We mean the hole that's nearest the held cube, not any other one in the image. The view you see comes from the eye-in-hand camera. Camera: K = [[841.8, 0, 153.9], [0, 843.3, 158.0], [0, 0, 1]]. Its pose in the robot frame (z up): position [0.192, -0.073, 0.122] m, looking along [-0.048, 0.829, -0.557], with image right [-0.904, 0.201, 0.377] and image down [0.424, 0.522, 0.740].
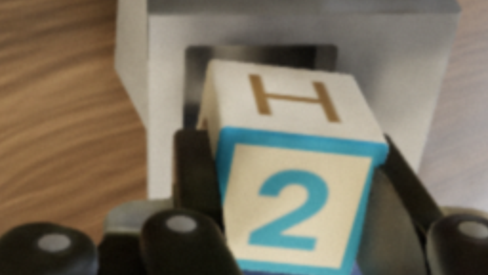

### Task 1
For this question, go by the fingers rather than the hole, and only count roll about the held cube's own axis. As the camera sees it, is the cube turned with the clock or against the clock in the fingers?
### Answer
with
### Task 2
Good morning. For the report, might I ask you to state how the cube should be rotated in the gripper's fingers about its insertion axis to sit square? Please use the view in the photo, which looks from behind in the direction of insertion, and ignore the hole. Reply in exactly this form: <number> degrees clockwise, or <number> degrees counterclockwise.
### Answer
4.8 degrees counterclockwise
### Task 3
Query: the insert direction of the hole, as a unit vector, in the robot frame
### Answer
[-0.30, 0.28, -0.91]
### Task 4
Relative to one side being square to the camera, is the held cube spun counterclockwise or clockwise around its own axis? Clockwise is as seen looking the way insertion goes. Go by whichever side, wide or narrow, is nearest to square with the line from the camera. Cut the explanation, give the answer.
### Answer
Clockwise
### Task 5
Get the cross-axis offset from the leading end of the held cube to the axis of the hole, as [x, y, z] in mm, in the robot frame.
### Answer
[1.5, 0.4, -0.4]
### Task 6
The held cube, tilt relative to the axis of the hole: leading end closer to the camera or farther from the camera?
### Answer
Farther
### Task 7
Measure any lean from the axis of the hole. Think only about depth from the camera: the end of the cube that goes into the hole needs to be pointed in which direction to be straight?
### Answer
Toward the camera
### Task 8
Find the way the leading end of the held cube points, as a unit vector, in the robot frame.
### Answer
[-0.24, 0.45, -0.86]
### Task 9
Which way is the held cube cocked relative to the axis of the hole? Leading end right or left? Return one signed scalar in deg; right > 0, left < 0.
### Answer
-2.3
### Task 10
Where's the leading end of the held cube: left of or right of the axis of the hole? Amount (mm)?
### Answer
Right, 2 mm
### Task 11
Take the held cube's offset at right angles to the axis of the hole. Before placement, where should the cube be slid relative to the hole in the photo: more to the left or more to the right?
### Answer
It should be slid more to the left.
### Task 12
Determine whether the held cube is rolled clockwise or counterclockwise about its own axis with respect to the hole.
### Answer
Clockwise
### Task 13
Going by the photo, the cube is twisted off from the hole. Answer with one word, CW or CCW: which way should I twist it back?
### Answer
CCW
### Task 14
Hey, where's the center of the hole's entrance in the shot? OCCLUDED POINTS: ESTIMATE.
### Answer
(256,106)
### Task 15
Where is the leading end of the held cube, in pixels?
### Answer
(267,130)
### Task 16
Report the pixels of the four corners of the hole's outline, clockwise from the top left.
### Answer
(185,45), (339,44), (319,160), (181,162)
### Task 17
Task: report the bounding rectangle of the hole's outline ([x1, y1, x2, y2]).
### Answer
[181, 44, 339, 162]
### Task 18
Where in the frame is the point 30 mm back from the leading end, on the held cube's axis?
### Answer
(288,207)
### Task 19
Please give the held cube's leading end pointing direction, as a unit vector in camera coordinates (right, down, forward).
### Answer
[-0.02, -0.50, 0.86]
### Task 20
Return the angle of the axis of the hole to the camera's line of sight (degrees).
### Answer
38.2°
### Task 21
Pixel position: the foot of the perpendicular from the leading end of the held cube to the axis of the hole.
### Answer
(260,132)
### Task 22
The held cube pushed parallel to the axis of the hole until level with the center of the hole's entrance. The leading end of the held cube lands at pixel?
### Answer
(262,104)
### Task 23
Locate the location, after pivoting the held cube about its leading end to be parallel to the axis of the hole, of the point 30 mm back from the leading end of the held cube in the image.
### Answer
(286,231)
